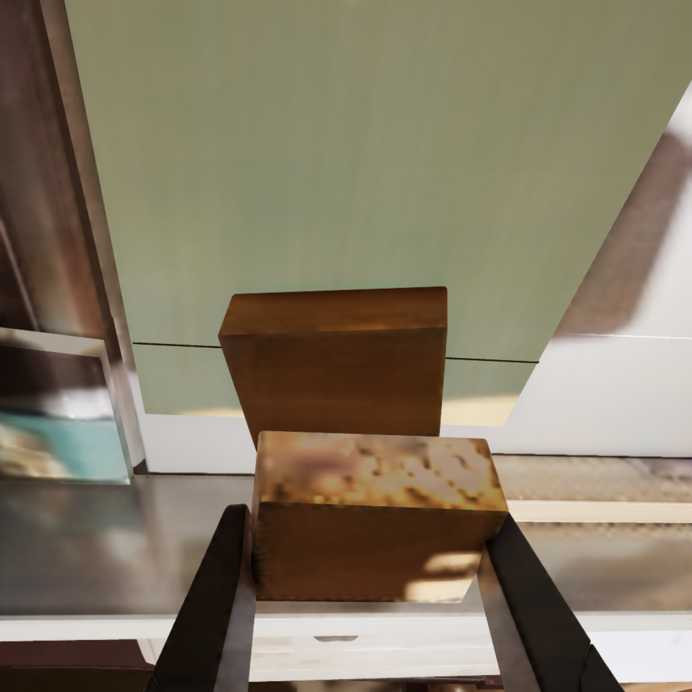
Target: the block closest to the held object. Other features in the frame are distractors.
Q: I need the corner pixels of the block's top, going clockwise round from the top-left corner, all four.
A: [215, 337], [450, 317], [440, 442], [255, 457]
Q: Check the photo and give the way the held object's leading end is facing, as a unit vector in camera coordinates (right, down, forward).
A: [-0.03, -0.77, 0.64]
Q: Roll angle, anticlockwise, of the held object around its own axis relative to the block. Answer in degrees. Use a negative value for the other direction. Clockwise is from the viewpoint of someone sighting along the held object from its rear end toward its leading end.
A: -12
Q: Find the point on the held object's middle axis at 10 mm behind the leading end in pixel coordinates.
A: [363, 533]
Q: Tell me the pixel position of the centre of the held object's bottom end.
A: [361, 488]
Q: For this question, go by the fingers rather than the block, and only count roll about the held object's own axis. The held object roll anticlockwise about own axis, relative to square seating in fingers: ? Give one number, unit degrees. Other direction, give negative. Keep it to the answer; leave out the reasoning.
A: -11
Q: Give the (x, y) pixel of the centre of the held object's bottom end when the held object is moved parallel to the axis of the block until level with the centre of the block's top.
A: [355, 408]
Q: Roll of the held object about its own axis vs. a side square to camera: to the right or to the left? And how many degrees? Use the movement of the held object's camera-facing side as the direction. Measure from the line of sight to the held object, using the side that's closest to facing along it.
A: 10° right
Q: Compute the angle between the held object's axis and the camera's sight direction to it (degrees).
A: 62
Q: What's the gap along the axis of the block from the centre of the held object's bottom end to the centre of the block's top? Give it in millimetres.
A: 20.4 mm
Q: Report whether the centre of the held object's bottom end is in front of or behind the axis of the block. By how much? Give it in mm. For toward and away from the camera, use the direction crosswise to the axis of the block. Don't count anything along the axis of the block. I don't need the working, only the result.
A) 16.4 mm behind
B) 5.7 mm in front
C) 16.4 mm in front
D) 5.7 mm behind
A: D
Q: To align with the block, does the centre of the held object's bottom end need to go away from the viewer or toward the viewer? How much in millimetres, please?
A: 5.7 mm toward
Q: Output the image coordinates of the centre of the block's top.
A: [341, 395]
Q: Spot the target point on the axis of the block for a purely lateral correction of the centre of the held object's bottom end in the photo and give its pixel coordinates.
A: [346, 476]
